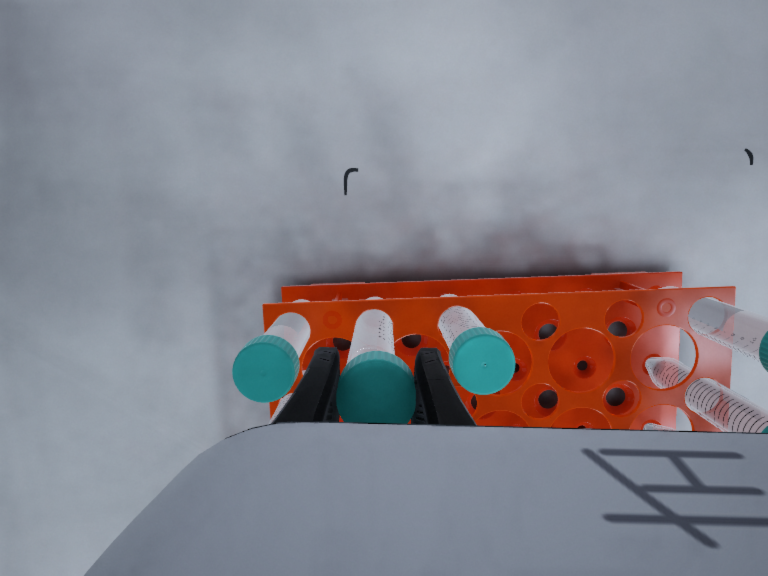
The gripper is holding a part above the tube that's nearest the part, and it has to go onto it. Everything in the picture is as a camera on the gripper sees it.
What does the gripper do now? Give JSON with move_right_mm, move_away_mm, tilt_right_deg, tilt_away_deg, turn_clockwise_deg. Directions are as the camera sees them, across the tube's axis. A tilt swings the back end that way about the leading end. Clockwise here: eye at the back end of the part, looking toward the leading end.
{"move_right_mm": -2.1, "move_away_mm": 4.8, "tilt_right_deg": 0, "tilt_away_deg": 3, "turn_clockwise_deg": 0}
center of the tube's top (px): (370, 369)
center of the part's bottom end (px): (376, 388)
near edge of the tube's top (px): (372, 345)
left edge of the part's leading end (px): (337, 386)
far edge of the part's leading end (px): (374, 426)
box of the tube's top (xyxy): [345, 345, 395, 393]
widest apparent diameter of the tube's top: 50 px
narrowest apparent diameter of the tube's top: 48 px
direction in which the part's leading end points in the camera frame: [0.00, -0.10, 1.00]
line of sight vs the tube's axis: 17 degrees
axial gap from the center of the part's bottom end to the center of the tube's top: 33.5 mm
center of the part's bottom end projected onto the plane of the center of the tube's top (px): (377, 355)
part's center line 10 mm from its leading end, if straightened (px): (376, 401)
